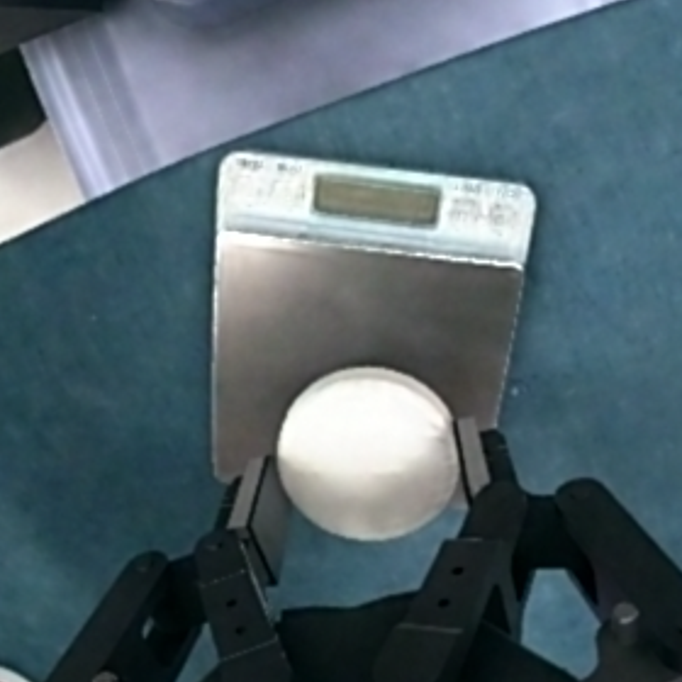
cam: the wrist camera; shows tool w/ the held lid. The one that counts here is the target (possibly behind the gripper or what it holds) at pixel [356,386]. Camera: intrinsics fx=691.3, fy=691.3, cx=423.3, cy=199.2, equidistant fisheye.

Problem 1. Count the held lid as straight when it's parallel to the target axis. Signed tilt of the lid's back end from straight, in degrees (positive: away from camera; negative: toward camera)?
-9°
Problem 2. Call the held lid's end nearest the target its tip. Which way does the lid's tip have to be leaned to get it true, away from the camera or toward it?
Toward
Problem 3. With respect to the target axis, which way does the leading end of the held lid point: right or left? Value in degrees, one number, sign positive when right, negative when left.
2
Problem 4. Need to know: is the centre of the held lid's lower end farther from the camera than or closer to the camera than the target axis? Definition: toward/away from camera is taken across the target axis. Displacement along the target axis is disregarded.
farther
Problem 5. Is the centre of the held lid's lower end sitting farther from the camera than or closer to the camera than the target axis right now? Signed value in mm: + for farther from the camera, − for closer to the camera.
6.6
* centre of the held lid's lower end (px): [369, 450]
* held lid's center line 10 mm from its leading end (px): [367, 464]
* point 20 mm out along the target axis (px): [353, 415]
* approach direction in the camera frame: [-0.03, -0.23, 0.97]
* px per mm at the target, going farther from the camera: 2.5
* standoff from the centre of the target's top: 29.0 mm
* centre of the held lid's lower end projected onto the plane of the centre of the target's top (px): [372, 404]
